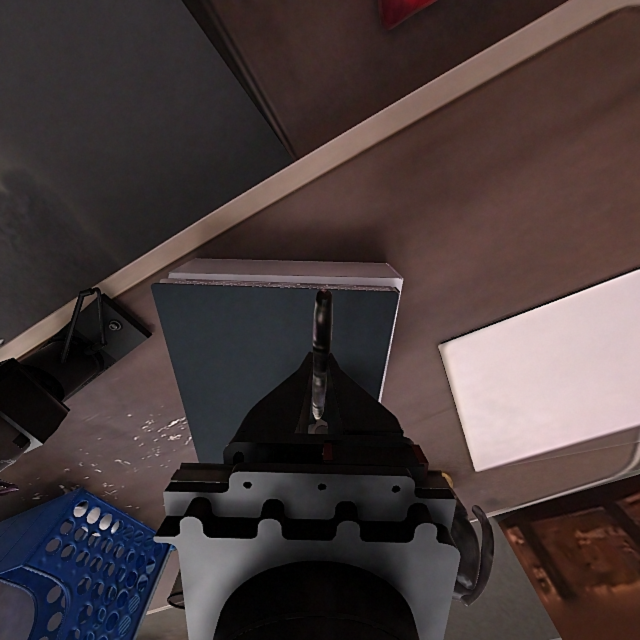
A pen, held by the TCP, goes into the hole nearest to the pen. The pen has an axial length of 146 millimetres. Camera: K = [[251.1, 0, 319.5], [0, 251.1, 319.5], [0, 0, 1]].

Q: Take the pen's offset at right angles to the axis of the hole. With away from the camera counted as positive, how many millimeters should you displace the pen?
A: 1.8 mm
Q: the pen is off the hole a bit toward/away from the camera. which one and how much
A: toward, 1.8 mm
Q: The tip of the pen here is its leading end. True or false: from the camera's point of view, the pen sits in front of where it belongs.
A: True
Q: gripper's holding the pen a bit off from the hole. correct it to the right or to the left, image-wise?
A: to the right
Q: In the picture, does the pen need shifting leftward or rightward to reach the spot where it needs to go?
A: It needs shifting rightward.
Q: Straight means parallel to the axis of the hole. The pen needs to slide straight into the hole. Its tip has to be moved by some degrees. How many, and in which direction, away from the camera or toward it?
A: 5 degrees, toward the camera.
